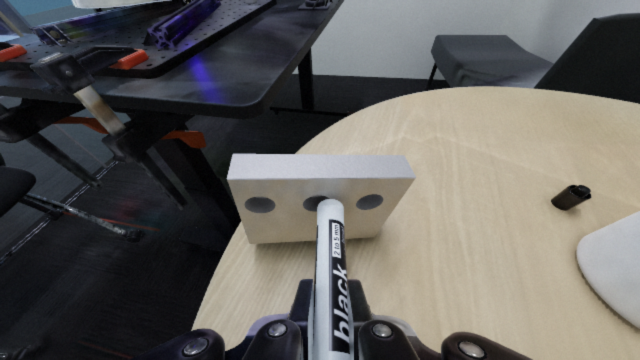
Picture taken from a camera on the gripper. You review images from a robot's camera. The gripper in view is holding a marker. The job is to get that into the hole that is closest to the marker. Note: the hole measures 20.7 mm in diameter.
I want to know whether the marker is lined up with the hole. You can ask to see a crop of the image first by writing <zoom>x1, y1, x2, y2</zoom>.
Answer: <zoom>240, 150, 410, 320</zoom>
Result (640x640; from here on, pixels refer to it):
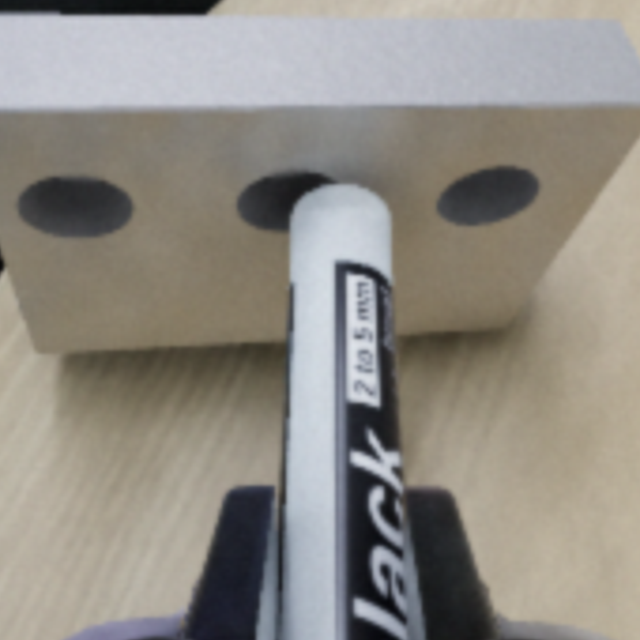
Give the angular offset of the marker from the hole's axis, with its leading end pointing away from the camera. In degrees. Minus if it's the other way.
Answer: 12
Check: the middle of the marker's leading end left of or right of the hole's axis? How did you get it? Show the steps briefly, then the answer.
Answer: Leading end at [340, 218], hole at [290, 202]
Gap along the axis ≈ 4.6 mm
Pushed straight in, it lands at [337, 197]
Its miss has a component of 46.8 px right
Scale that way ≈ 5.2 px/mm
Offset = 46.8 / 5.2 = 9.0 mm
So: right
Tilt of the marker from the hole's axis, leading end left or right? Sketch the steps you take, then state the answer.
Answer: Leading end at [340, 218]
50 mm back along its center line: [341, 482]
If it were straight, that would be at [388, 505]
The difference has a component of 43.1 px left
At about 7.0 px/mm, that's 43.1 / 7.0 = 6.2 mm
Its rear end leans asin(6.2 / 50) = 7° that way, so its leading end points right
So: right
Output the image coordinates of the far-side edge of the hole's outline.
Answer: [295, 231]
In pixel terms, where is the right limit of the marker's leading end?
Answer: [389, 215]
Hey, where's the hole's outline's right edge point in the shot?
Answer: [344, 195]
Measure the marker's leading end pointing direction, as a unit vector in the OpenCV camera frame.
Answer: [0.04, -0.63, 0.78]
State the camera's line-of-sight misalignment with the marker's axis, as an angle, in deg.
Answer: 47
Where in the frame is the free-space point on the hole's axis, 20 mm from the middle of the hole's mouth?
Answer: [301, 298]
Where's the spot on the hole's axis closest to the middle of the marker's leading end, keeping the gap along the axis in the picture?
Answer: [293, 223]
